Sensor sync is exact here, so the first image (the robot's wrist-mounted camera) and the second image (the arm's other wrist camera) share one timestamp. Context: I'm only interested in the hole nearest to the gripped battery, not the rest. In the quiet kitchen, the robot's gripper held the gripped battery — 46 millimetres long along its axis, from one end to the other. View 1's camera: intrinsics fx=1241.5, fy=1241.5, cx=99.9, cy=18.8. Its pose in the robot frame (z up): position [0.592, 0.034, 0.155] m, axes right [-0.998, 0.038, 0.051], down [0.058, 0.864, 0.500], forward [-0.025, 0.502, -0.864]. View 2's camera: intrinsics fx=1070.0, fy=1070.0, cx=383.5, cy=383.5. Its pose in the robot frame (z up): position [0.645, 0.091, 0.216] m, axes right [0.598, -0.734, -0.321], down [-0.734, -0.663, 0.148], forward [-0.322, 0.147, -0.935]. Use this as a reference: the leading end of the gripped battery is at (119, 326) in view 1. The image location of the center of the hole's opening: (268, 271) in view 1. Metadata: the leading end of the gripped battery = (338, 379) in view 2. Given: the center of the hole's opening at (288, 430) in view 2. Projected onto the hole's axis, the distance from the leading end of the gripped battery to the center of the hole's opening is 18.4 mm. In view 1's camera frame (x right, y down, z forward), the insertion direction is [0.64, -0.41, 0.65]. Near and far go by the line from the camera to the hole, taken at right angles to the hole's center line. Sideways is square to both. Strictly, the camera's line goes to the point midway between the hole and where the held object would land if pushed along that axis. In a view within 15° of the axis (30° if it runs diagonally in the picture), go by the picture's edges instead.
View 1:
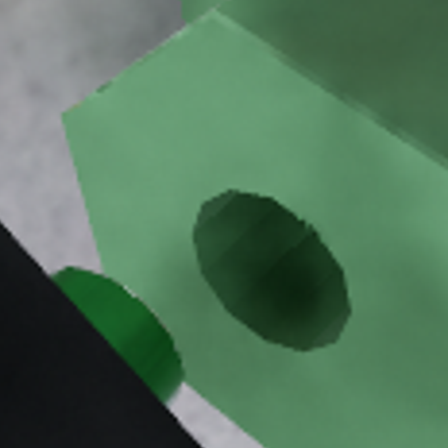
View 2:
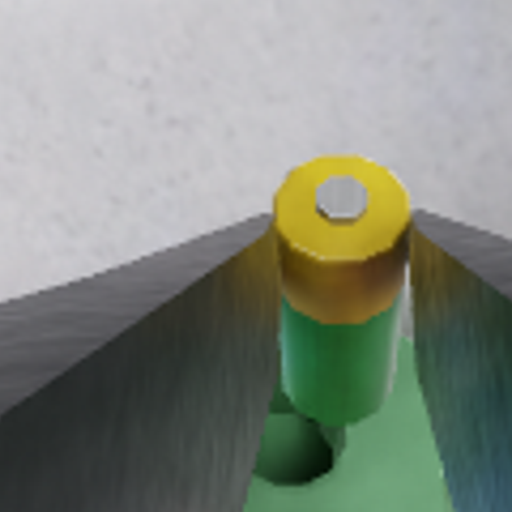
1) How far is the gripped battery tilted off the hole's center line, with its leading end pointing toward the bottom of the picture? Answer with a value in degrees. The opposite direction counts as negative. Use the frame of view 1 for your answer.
-5
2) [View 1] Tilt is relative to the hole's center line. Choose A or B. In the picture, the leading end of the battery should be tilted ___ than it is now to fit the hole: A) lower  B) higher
A
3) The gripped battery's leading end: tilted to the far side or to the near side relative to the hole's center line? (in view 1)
Near side
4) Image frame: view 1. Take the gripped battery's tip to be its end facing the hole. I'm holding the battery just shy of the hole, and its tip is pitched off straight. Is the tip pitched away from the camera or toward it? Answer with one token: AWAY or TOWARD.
TOWARD
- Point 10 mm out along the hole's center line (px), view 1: (213, 325)
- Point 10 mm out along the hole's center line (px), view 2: (294, 408)
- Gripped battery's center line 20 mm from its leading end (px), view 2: (339, 312)
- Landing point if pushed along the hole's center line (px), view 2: (324, 422)
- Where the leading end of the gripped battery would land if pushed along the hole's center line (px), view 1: (227, 228)
